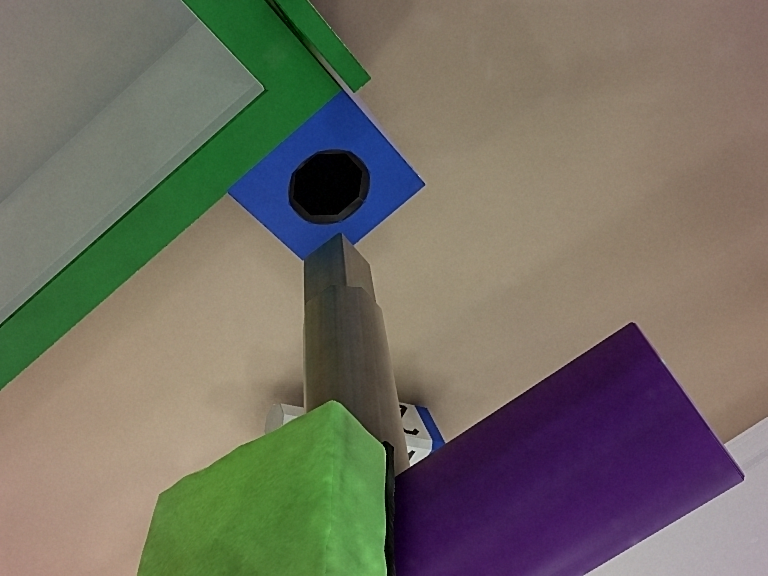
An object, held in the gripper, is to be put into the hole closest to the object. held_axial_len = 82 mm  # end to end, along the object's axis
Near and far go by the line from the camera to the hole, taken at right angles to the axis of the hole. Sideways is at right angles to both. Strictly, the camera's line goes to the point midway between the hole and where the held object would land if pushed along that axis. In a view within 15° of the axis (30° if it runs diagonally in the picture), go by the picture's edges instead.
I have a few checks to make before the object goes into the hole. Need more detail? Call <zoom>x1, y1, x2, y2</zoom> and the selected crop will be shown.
<zoom>190, 60, 470, 340</zoom>
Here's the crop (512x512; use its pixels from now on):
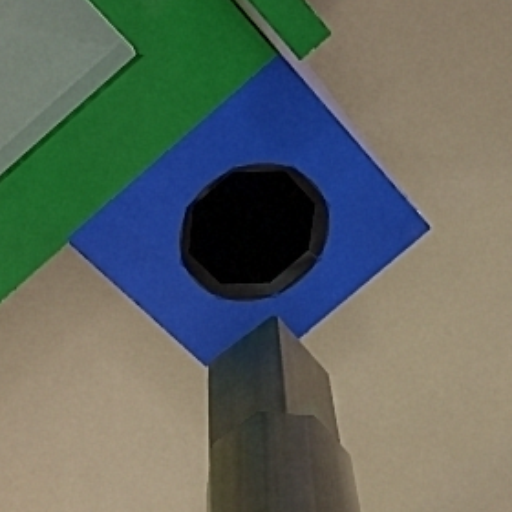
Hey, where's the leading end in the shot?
[266, 356]
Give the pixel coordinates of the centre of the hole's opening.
[255, 233]
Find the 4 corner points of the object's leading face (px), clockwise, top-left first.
[212, 352], [272, 307], [320, 361], [260, 404]
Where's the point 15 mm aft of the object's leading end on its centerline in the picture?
[274, 433]
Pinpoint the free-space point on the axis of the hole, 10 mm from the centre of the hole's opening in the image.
[282, 282]
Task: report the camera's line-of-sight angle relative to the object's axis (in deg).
25.4
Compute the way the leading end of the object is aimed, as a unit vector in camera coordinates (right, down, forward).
[-0.09, -0.46, 0.88]
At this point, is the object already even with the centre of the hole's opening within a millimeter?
no
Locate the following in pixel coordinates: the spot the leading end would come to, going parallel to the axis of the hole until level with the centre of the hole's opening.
[208, 243]
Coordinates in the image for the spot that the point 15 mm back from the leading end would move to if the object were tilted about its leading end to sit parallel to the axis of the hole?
[315, 451]
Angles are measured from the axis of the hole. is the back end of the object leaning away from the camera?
no
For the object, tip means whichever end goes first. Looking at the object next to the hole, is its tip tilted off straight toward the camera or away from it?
Its tip is tilted off away from the camera.
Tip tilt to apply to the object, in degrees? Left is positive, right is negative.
+8.8°
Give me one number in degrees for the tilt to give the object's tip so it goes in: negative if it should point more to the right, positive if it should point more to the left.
+8.8°
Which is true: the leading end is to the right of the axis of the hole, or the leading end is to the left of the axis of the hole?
left
